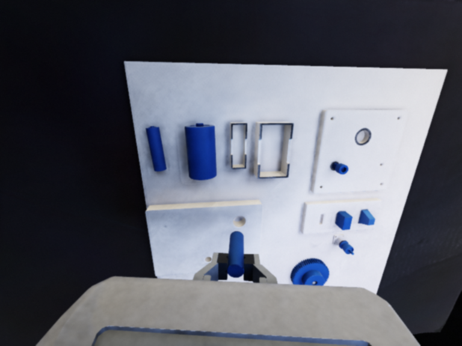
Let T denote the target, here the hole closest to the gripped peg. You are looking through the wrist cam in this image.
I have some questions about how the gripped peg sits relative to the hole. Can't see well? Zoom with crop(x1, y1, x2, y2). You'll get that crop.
crop(190, 170, 290, 270)
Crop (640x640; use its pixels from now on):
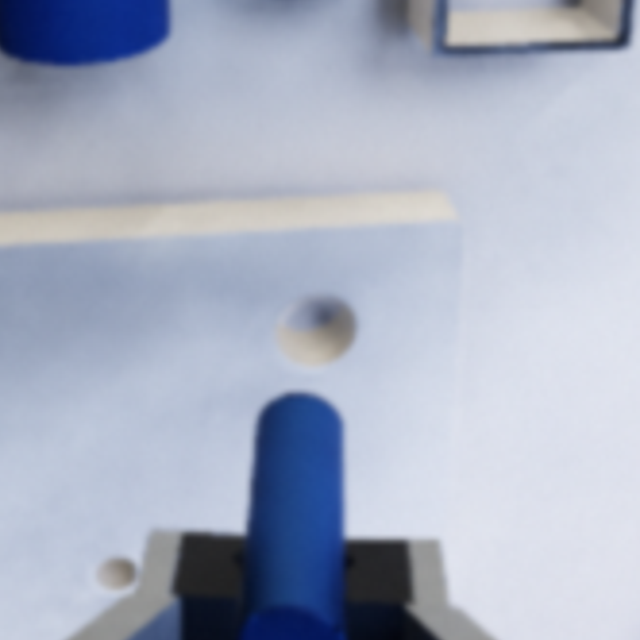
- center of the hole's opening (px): [316, 331]
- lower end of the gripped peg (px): [299, 428]
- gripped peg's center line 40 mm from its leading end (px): [293, 601]
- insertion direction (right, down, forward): [-0.12, -0.32, 0.94]
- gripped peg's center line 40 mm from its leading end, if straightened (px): [339, 597]
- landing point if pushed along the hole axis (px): [272, 308]
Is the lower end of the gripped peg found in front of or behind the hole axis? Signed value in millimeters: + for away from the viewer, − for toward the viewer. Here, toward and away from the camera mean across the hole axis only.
-8.0
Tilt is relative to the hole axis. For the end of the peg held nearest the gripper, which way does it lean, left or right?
left
